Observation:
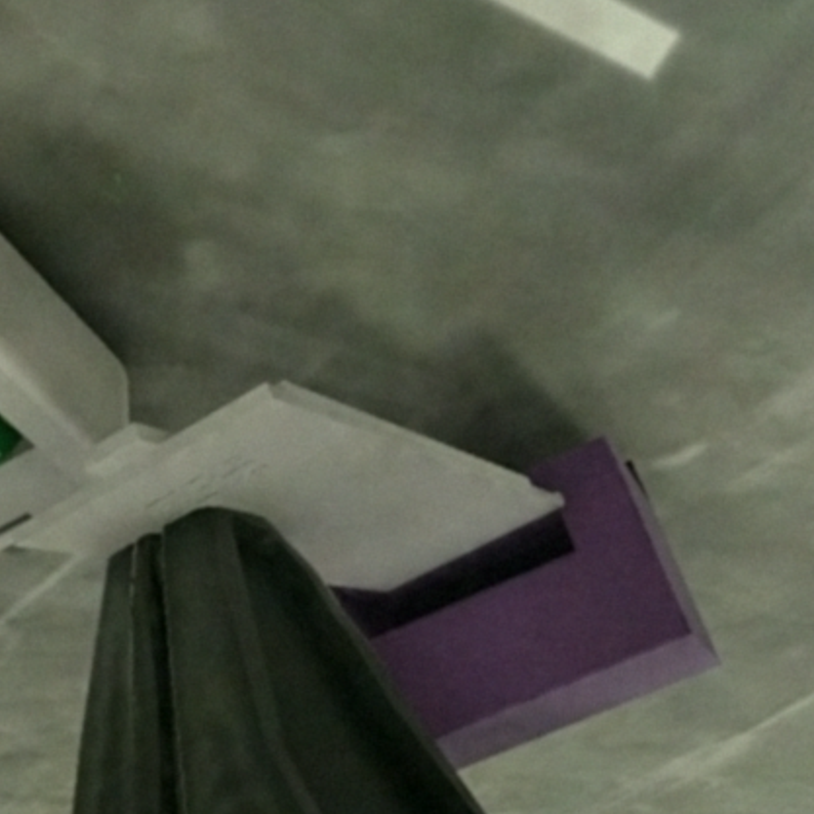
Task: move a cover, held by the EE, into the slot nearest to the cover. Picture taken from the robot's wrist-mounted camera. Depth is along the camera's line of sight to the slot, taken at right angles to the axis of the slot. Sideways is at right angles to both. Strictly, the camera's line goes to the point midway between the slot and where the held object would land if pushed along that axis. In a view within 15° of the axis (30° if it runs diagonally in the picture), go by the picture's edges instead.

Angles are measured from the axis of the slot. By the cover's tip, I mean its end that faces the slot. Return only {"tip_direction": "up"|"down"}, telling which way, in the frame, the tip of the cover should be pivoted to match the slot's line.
{"tip_direction": "down"}

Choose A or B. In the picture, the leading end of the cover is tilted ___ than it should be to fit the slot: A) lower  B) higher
B

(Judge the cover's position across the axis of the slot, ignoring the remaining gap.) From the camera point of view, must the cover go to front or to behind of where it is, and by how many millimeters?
To behind, 1.0 mm

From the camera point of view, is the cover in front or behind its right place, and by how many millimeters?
In front, 1.0 mm

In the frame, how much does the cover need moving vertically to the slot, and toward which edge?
4.0 mm, toward the bottom edge

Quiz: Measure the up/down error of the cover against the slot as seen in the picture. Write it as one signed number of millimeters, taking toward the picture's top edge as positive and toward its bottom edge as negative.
+4.0 mm

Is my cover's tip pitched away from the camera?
No.
